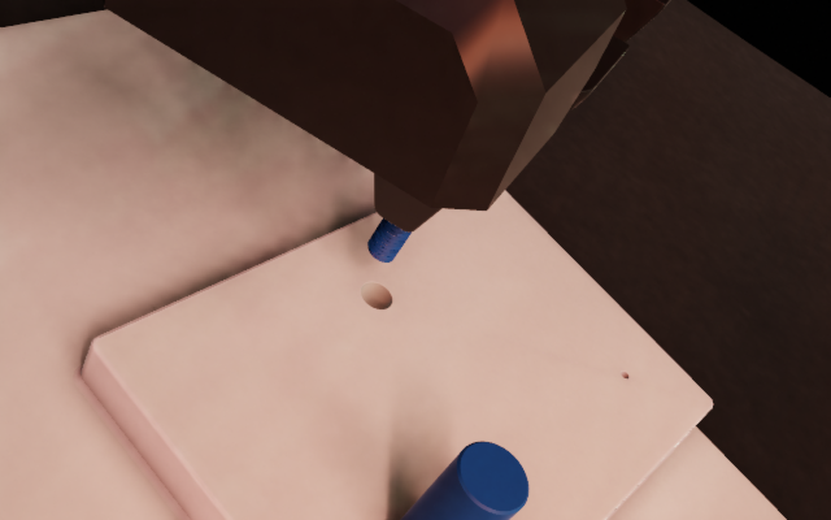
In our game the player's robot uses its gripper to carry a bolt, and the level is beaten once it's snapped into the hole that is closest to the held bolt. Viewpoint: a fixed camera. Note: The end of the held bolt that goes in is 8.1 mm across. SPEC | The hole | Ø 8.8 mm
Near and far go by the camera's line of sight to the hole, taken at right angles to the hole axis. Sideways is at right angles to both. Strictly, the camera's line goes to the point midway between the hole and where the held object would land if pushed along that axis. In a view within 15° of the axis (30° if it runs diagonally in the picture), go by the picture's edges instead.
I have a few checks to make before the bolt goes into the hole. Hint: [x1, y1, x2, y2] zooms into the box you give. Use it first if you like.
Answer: [290, 190, 420, 320]
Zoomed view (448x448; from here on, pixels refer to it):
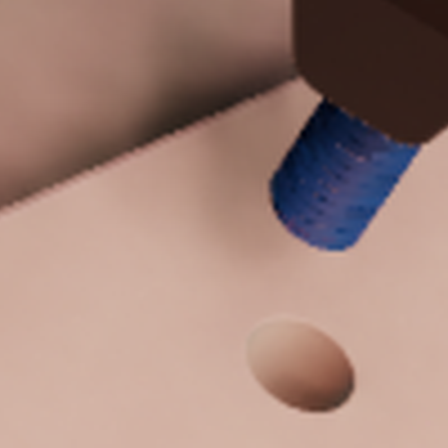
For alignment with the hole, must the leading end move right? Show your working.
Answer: Leading end at [315, 208], hole at [301, 364]
Gap along the axis ≈ 14.6 mm
Pushed straight in, it lands at [241, 327]
Its miss has a component of 69.9 px left
Scale that way ≈ 12.86 px/mm
Offset = 69.9 / 12.86 = 5.4 mm
Final answer: Yes
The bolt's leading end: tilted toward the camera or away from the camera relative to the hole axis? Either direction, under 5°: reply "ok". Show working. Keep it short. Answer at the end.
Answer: If it were straight, the bolt would be seen about 48° from end-on
It's seen about 47° from end-on
Its back end leans 48 - 47 = 1° toward the camera, so its leading end points away from the camera
Final answer: ok
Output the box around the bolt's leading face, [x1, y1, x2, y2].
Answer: [265, 166, 365, 250]
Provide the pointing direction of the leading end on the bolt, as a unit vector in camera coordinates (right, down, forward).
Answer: [-0.43, 0.61, 0.67]
